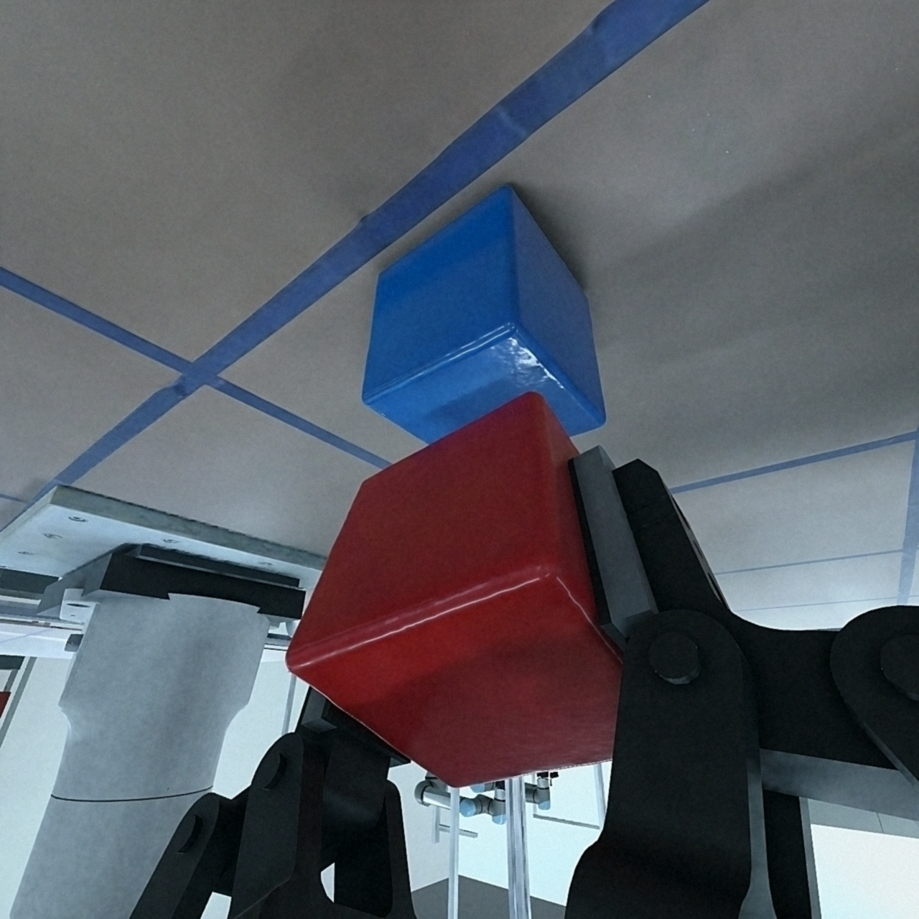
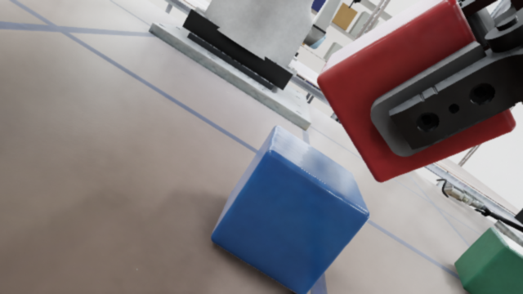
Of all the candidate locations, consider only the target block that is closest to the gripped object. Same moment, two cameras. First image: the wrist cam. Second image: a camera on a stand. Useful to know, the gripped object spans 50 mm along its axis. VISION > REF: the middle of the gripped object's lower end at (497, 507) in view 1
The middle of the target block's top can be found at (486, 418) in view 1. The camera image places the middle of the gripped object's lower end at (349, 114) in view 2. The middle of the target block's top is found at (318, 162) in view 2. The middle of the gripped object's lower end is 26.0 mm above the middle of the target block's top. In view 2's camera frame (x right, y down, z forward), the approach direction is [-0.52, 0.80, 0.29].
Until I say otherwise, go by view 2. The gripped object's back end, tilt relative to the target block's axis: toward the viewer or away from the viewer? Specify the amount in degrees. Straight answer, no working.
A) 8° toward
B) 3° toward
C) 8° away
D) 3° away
A
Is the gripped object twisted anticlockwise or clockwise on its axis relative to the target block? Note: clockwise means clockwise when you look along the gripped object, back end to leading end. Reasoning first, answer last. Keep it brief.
Across its leading end, its midline runs from (321, 66) to (376, 159)
Matched to the target block, that would run from (321, 67) to (376, 159)
So it's rolled about 2° clockwise
Final answer: clockwise
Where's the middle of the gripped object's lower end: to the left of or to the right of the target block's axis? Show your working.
Leading end at (349, 114), target block at (318, 162)
Gap along the axis ≈ 26.0 mm
Pushed straight on, it lands at (315, 162)
Its miss has a component of 2.1 px to the left
Scale that way ≈ 2.2 px/mm
Offset = 2.1 / 2.2 = 1.0 mm
Final answer: left
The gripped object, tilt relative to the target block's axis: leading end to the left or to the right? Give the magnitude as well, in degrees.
27° left
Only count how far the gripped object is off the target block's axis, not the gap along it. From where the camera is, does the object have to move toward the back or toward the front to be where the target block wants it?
back
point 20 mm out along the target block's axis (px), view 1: (487, 485)
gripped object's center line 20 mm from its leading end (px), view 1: (494, 568)
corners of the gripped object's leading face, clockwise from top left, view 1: (360, 479), (536, 383), (632, 535), (469, 595)
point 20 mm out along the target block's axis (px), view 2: (343, 126)
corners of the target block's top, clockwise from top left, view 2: (276, 122), (354, 171), (372, 214), (269, 149)
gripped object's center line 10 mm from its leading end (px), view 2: (371, 103)
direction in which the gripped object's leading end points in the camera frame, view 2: [-0.79, 0.42, 0.44]
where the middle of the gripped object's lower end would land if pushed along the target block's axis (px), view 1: (495, 418)
